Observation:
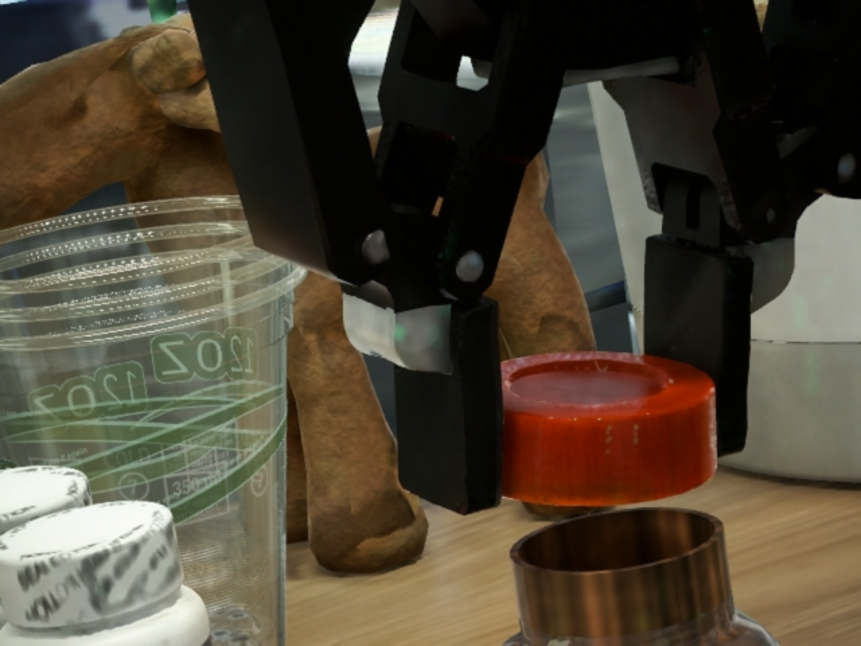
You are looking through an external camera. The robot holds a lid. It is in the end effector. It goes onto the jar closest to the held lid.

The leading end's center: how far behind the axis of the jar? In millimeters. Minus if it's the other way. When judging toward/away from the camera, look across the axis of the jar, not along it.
4

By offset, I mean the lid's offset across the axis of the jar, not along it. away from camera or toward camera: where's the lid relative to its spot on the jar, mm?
away from camera, 4 mm

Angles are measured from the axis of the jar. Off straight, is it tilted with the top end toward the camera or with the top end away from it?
Top toward

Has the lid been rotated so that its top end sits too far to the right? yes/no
yes

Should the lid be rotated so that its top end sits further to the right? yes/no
no
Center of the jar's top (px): [616, 539]
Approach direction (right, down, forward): [0.14, 0.97, 0.21]
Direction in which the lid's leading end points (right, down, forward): [0.02, 0.97, 0.25]
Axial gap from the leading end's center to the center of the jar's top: 12 mm
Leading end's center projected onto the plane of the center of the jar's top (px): [597, 534]
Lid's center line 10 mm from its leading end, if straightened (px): [580, 412]
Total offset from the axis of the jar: 5 mm
